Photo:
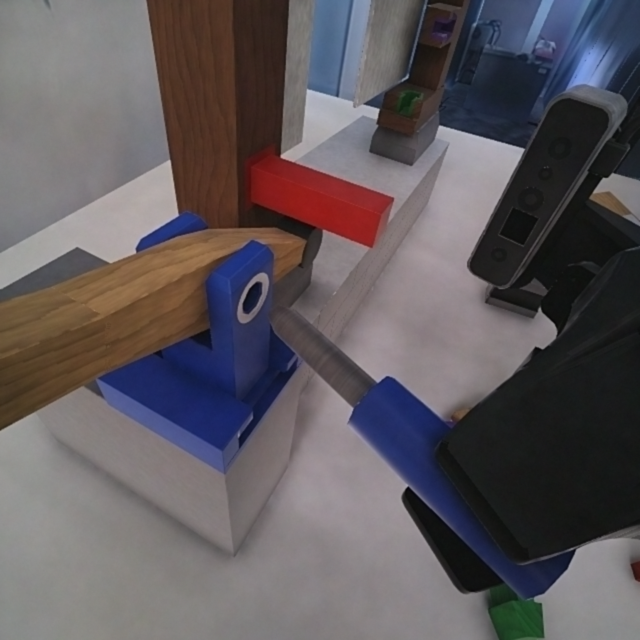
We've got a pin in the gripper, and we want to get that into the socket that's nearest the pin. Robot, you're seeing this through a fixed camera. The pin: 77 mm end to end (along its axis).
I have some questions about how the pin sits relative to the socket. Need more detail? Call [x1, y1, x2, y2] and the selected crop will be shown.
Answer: [220, 250, 400, 430]
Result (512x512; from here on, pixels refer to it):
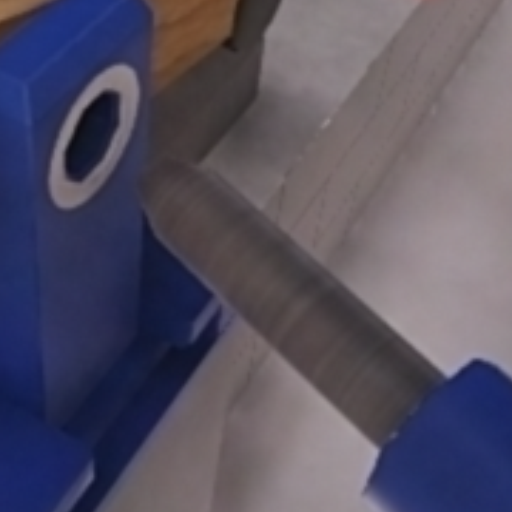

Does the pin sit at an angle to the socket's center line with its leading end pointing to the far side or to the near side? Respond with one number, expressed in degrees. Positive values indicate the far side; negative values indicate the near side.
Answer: 13

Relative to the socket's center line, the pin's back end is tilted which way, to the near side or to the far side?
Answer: near side

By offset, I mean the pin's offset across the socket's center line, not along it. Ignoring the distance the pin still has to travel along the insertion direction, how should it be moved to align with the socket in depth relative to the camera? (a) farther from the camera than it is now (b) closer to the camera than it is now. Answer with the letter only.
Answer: a

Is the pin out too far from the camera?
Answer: No

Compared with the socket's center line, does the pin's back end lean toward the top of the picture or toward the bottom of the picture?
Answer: down
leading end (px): (153, 174)
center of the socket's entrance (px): (95, 136)
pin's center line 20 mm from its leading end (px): (303, 312)

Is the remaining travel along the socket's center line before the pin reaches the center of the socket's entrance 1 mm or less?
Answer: no
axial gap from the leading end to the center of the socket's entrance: 8.0 mm
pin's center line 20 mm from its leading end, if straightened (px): (348, 268)
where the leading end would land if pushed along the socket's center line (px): (80, 138)
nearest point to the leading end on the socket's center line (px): (166, 171)
